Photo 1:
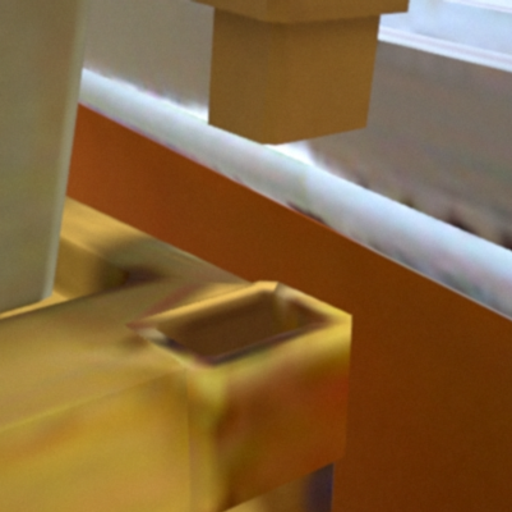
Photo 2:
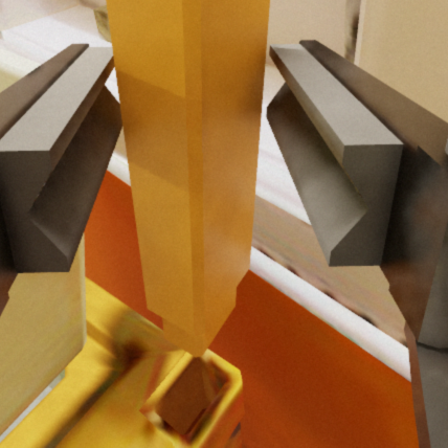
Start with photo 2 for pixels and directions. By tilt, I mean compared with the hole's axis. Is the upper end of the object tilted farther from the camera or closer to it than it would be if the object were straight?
closer
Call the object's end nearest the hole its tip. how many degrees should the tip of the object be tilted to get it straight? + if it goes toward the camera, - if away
+2°
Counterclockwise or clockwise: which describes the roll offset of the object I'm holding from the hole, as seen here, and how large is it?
Counterclockwise, 6°.
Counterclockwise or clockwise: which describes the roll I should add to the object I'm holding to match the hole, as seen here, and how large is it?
Clockwise, 6°.
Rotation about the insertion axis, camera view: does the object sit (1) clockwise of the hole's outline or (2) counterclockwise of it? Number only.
2
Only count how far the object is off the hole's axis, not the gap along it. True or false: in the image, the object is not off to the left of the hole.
True
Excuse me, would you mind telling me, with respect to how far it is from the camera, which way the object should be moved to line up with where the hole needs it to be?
Nearer the camera
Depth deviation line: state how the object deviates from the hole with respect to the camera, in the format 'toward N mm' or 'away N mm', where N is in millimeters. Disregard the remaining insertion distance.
away 7 mm
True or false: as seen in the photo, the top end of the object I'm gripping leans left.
False
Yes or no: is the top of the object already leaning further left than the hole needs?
no
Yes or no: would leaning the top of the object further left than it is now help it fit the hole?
yes
